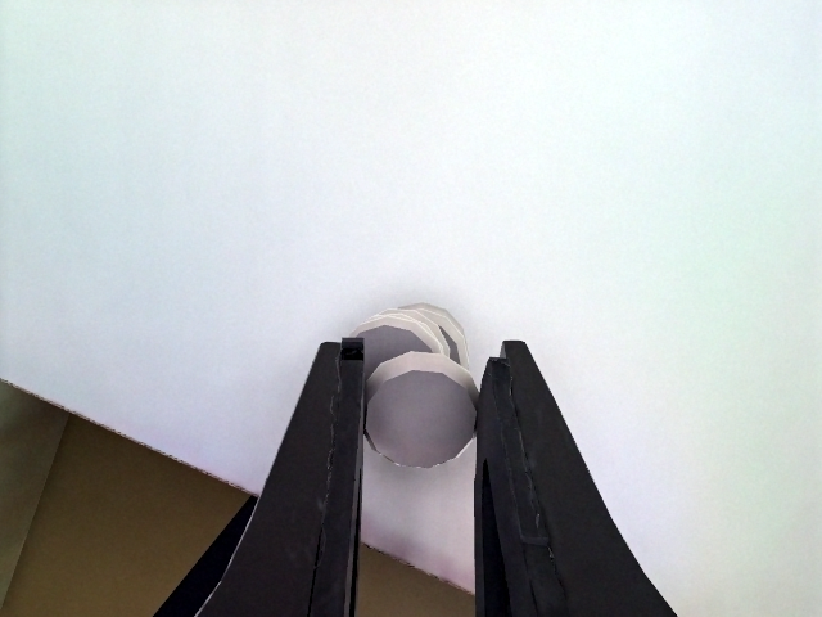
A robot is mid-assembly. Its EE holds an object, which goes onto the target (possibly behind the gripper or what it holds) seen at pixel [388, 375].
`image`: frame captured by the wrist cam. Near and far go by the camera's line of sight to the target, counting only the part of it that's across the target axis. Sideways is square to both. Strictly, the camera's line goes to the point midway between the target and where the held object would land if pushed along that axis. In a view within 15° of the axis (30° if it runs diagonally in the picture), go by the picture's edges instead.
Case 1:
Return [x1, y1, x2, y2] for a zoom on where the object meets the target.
[280, 260, 600, 580]
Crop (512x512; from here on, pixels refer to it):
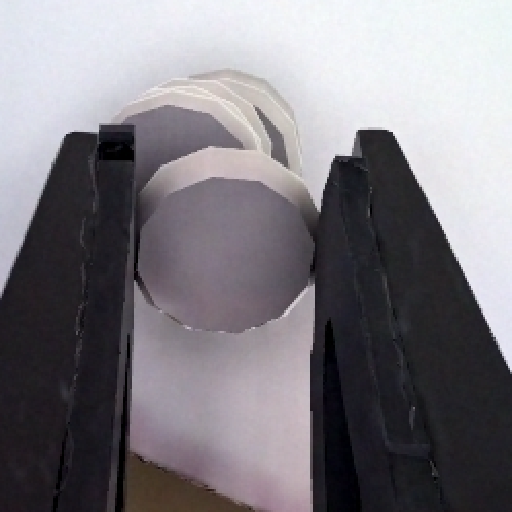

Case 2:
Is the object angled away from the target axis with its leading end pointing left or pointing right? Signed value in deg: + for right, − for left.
-13

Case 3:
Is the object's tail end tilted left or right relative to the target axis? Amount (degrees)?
Right, 13°
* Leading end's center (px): (223, 230)

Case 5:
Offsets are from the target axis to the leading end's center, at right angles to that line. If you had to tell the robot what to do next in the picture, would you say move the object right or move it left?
I'd say move it left.

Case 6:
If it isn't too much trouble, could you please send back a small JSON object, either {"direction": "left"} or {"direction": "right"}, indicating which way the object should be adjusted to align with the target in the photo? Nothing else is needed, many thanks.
{"direction": "left"}
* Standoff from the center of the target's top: 8.0 mm
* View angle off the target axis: 18°
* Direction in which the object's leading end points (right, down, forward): [-0.02, -0.36, 0.93]
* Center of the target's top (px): (173, 184)

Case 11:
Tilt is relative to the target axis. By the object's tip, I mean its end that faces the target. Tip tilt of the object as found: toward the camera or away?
As found, the tip is tilted 6° toward the camera.

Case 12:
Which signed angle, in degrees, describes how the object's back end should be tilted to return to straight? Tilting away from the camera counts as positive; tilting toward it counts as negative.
-6°
